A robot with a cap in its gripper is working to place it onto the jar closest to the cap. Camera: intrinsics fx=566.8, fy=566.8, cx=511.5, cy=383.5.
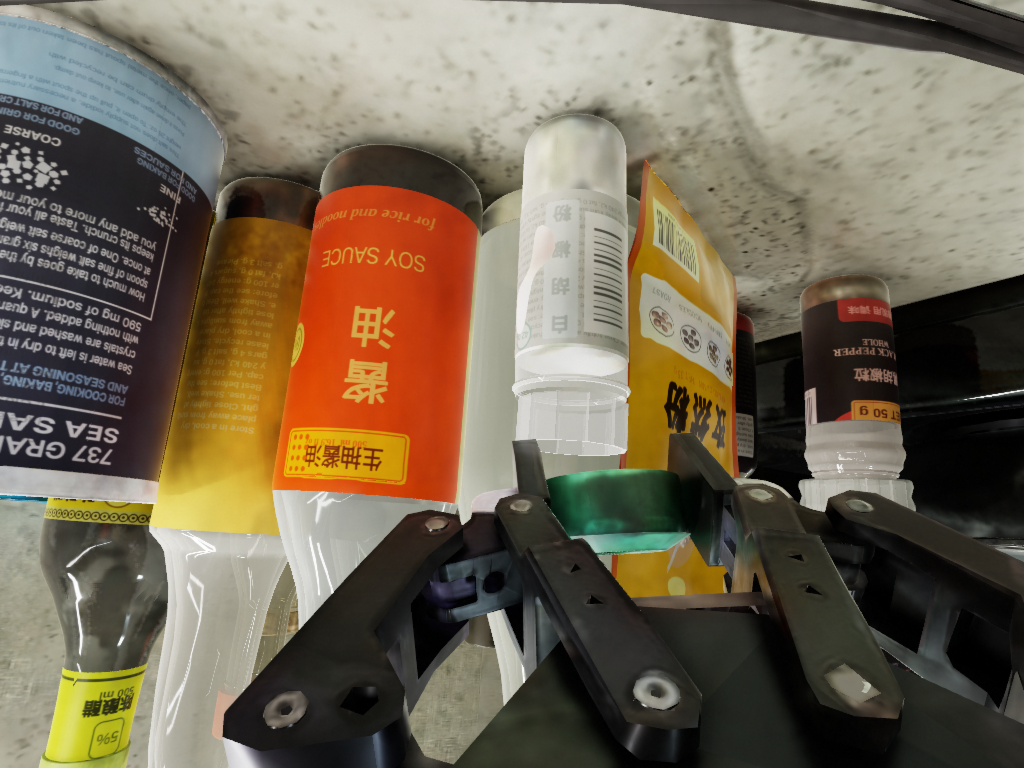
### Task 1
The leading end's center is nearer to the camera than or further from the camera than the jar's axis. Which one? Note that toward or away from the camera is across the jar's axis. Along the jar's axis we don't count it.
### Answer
nearer
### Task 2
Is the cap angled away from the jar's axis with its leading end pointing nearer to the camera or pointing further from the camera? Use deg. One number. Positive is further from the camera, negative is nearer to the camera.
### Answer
4.0
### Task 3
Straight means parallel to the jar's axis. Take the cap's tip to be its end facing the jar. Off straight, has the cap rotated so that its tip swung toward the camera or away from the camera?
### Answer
Away from the camera
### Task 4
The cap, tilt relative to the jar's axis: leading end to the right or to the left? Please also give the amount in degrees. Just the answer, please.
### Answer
6.7° left
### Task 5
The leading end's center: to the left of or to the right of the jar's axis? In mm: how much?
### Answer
11.2 mm right
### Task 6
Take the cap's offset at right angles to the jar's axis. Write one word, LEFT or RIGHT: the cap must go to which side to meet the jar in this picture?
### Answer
LEFT
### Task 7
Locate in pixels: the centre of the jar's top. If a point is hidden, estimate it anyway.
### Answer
[570, 448]
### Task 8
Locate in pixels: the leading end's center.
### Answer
[606, 481]
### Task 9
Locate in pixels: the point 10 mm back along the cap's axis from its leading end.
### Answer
[609, 517]
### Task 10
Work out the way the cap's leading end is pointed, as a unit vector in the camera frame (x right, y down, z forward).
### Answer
[-0.04, -0.95, 0.32]
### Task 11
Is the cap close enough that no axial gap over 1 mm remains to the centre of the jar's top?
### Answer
no
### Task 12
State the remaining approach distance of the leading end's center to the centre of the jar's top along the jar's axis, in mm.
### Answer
11.1 mm
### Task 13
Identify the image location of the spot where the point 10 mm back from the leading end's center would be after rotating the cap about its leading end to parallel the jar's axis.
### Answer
[605, 517]
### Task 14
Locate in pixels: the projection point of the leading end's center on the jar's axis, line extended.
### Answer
[568, 483]
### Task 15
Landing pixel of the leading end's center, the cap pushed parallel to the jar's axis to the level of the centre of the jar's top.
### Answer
[607, 442]
